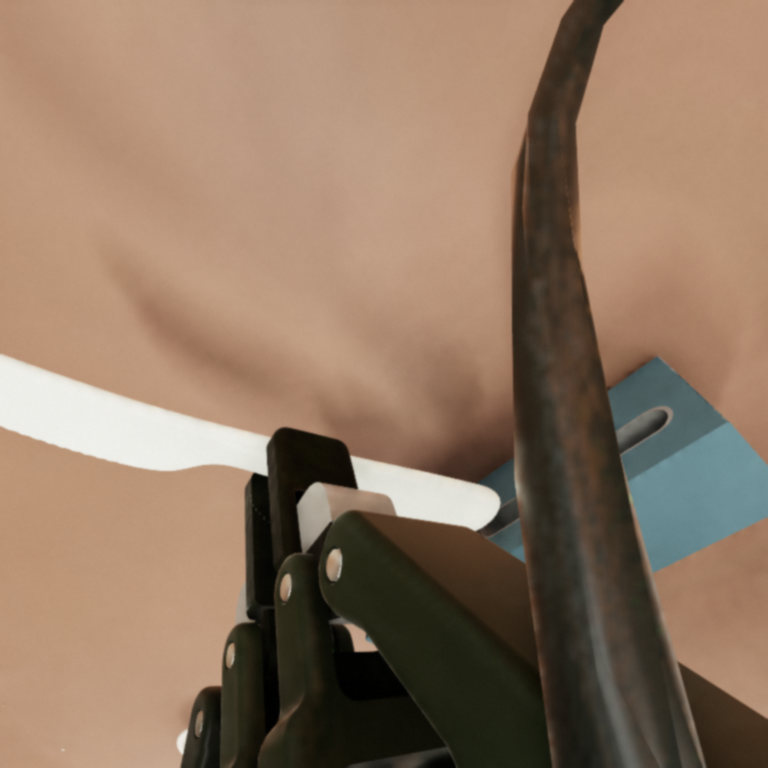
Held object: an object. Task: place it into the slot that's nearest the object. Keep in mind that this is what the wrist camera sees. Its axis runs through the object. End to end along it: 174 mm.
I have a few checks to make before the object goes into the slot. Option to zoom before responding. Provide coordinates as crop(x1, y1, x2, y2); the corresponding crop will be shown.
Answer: crop(330, 420, 620, 710)
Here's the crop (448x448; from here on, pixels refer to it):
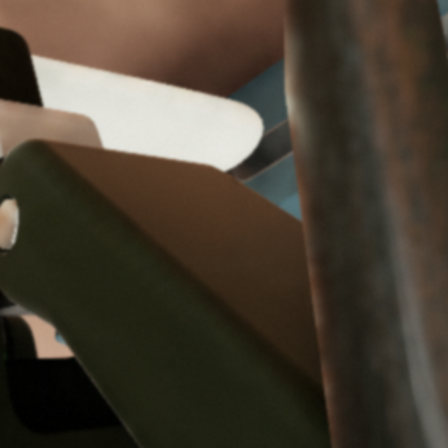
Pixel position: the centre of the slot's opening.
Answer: (273, 146)
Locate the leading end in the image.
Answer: (246, 150)
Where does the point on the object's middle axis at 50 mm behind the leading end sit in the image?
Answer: (62, 99)
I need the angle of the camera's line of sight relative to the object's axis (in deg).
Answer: 46 deg
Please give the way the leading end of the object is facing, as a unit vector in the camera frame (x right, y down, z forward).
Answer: [0.83, 0.33, 0.45]
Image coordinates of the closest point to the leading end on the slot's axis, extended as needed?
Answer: (250, 128)
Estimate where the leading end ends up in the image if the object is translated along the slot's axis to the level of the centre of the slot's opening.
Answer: (270, 167)
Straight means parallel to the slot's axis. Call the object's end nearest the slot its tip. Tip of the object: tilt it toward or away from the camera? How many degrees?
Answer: Toward, 8°
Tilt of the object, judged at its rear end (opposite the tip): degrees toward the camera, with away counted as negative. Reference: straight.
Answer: 8°
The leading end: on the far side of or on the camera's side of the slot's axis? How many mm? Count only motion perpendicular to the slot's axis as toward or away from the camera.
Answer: Camera's side, 3.2 mm
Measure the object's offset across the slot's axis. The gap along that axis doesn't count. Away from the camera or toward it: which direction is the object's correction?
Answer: Away from the camera.
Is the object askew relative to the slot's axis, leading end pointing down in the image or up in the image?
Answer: Up
